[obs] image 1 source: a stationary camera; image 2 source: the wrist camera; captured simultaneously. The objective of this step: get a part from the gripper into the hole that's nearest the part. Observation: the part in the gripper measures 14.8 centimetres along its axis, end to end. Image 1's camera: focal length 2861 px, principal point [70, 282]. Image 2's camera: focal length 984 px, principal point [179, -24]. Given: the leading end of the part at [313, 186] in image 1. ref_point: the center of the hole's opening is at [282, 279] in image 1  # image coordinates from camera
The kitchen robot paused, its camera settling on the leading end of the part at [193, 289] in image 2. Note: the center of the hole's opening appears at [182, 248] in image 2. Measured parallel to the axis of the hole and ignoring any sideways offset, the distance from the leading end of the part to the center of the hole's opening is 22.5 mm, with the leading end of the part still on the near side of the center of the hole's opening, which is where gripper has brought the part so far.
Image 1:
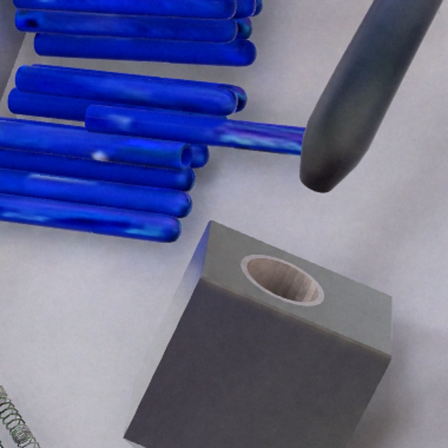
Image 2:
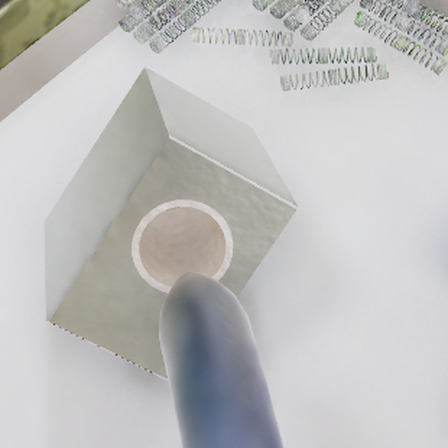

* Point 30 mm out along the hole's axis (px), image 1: [345, 152]
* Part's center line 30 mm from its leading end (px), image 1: [379, 55]
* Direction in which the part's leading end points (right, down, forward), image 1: [-0.38, 0.81, 0.45]
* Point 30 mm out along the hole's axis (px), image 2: [212, 345]
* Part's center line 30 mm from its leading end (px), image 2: [224, 412]
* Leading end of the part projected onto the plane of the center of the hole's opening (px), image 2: [173, 222]
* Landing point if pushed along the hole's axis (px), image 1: [266, 281]
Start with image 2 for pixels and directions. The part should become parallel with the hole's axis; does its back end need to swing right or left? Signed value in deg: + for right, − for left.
1
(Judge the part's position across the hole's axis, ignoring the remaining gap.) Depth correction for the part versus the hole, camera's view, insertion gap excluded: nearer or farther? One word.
farther
